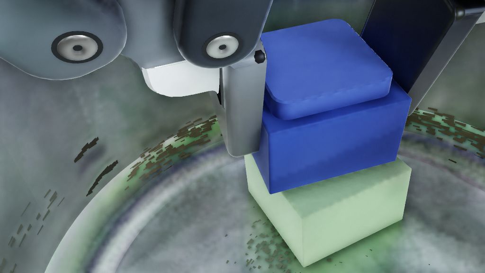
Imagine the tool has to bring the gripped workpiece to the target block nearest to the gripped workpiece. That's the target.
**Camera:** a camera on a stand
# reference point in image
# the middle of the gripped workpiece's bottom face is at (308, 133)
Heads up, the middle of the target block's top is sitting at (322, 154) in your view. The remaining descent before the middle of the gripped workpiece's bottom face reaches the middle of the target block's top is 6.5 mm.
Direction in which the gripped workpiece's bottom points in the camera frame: [0.05, 0.72, 0.69]

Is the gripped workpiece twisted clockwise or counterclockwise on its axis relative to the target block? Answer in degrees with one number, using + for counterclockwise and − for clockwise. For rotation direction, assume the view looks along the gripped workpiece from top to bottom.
-9

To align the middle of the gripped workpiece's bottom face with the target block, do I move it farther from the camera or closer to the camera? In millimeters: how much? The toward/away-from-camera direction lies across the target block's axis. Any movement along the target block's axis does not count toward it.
1 mm closer

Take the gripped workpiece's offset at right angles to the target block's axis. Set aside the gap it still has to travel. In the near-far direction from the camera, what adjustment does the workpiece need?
Move it nearer the camera.
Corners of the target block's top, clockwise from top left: (241, 141), (337, 104), (413, 168), (301, 220)

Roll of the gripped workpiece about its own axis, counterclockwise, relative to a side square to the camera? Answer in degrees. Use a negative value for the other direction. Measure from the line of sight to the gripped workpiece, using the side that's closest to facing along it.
25
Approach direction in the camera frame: [0.10, 0.76, 0.64]
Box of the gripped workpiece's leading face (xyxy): [231, 84, 396, 195]

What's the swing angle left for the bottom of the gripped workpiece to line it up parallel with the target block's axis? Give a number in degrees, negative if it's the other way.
-3

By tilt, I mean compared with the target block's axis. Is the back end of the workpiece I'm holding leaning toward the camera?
Yes.
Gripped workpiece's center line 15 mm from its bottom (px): (310, 86)
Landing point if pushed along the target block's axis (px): (308, 152)
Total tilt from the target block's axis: 5 deg
